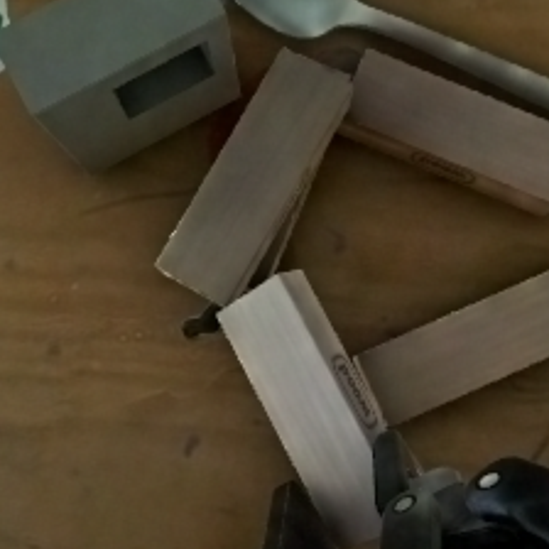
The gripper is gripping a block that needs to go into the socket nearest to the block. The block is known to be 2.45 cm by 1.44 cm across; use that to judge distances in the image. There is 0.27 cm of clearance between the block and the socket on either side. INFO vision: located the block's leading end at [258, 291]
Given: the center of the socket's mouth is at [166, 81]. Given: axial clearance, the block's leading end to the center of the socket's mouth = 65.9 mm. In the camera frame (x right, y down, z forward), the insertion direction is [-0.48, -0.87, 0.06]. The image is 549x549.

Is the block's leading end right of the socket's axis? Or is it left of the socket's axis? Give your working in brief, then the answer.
Leading end at [258, 291], socket at [166, 81]
Gap along the axis ≈ 65.9 mm
Pushed straight in, it lands at [150, 95]
Its miss has a component of 20.0 px left
Scale that way ≈ 3.44 px/mm
Offset = 20.0 / 3.44 = 5.8 mm
=> left
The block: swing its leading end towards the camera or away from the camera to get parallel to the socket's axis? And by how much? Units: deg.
towards, 1°
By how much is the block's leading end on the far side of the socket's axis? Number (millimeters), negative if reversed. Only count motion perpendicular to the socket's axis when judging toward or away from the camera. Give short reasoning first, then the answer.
Leading end at [258, 291], socket at [166, 81]
Gap along the axis ≈ 65.9 mm
Pushed straight in, it lands at [150, 95]
Its miss has a component of 4.7 px away from the camera
Scale that way ≈ 1.71 px/mm
Offset = 4.7 / 1.71 = 2.7 mm
=> 2.7
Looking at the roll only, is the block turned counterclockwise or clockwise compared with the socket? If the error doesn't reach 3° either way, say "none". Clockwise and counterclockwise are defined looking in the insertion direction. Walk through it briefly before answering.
Across its leading end, its midline runs from [228, 311] to [290, 270]
Matched to the socket, that would run from [220, 311] to [296, 271]
So it's rolled about 31° counterclockwise
=> counterclockwise
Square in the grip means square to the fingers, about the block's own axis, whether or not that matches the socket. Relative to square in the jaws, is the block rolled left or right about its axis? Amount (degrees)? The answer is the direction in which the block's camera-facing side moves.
left, 15°
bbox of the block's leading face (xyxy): [214, 268, 302, 314]
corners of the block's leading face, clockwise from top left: [214, 314], [278, 272], [302, 268], [240, 308]
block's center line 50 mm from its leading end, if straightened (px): [342, 445]
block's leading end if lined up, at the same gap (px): [275, 280]
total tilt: 1°
